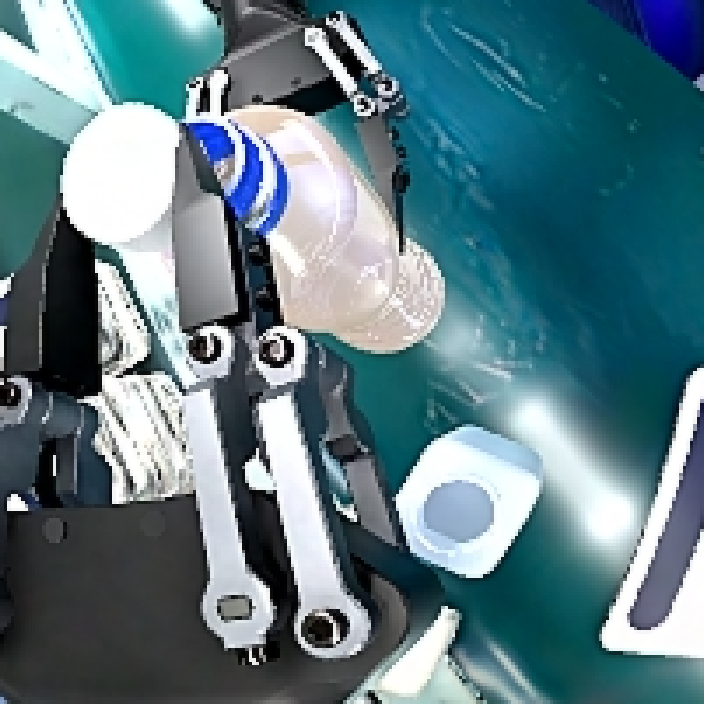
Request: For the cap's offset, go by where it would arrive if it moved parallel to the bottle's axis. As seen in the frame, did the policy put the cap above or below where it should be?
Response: Below
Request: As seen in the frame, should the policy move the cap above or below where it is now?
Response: Above
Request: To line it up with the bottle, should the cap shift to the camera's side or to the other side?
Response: the camera's side
